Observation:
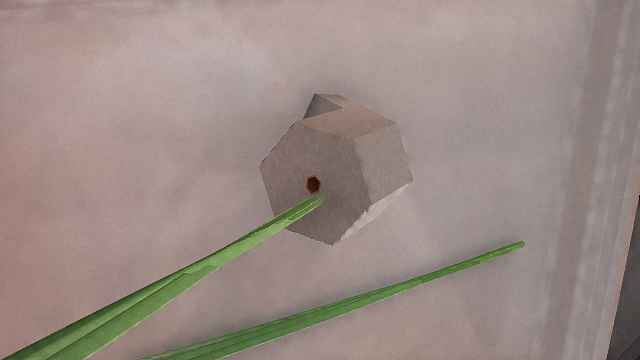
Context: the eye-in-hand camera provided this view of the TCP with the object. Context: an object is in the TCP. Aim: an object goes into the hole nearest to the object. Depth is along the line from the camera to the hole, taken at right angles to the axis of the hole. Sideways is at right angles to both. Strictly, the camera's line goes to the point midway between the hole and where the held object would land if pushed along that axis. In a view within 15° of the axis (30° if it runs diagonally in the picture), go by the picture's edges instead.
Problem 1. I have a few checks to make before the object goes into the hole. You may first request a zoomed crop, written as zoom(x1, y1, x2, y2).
zoom(280, 150, 380, 250)
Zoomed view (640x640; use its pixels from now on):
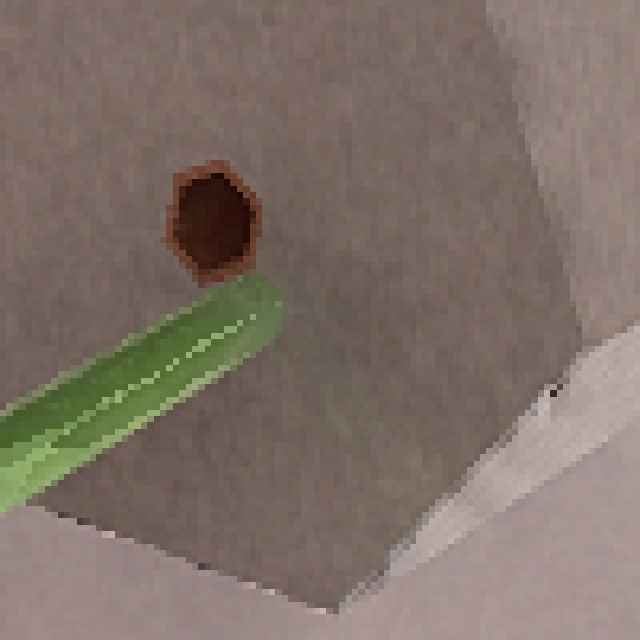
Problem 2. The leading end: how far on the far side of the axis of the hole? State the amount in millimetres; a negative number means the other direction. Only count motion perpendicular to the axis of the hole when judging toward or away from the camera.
-0.7
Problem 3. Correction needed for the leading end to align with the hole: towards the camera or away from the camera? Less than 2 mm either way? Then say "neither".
neither
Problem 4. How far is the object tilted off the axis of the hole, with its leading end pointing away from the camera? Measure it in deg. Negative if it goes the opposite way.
6
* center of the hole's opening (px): (213, 222)
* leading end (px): (257, 306)
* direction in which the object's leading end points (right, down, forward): [0.35, -0.18, 0.92]
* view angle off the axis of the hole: 30°
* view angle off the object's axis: 24°
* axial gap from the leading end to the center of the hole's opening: 0.9 mm
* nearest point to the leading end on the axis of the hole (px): (204, 227)
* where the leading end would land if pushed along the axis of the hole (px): (266, 302)
